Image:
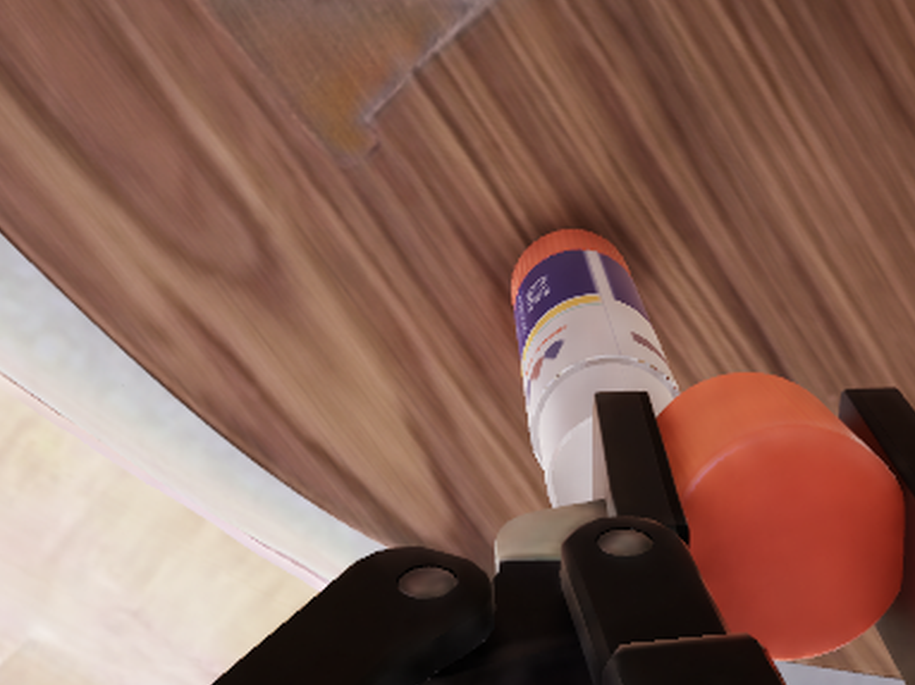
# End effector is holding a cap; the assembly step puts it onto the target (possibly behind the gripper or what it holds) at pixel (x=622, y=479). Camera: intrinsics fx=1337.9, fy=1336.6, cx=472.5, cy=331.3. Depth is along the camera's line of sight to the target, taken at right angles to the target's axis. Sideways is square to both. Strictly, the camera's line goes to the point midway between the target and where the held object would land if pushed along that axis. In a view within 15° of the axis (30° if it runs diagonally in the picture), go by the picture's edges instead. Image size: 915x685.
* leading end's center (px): (742, 476)
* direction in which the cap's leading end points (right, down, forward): [-0.01, -0.19, 0.98]
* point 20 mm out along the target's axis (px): (639, 542)
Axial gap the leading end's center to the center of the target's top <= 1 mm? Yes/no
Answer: no
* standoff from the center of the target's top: 0.0378 m
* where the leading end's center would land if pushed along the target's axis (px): (691, 365)
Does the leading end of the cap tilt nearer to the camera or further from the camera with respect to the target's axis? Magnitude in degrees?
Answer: further, 8 degrees
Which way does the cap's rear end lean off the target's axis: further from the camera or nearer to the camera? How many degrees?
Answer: nearer, 8 degrees
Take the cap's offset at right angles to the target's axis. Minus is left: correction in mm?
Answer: -15.7 mm
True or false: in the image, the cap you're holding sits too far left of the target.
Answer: False
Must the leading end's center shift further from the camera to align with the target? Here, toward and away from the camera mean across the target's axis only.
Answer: yes
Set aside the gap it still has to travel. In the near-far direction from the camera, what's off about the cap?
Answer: It's too near the camera.
